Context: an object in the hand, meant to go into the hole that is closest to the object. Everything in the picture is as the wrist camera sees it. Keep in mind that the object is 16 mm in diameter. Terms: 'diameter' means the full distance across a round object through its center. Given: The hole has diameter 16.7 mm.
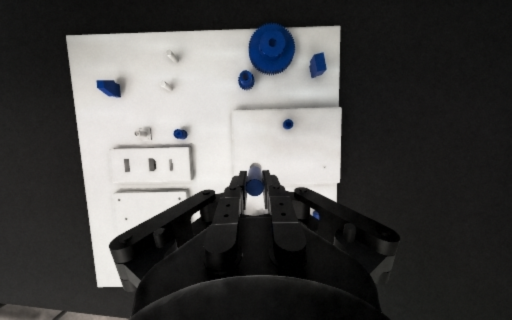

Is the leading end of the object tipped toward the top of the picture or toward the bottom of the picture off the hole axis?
up

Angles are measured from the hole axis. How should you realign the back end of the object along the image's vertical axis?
Tilt it up

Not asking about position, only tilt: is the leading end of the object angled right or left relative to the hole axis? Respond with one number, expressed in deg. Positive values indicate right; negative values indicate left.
-1

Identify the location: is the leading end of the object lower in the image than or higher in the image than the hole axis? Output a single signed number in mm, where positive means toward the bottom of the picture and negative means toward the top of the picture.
0.0
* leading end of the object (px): (255, 172)
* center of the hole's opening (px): (255, 168)
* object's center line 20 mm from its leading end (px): (254, 177)
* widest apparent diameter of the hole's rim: 12 px
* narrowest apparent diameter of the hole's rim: 12 px
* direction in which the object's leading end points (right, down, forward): [0.00, -0.19, 0.98]

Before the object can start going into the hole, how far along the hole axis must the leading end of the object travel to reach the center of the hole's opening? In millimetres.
Can't tell exactly when looking along the axis: about 19 to 42 mm. A side view would settle it.
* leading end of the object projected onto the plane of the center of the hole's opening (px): (255, 168)
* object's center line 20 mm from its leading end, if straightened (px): (254, 176)
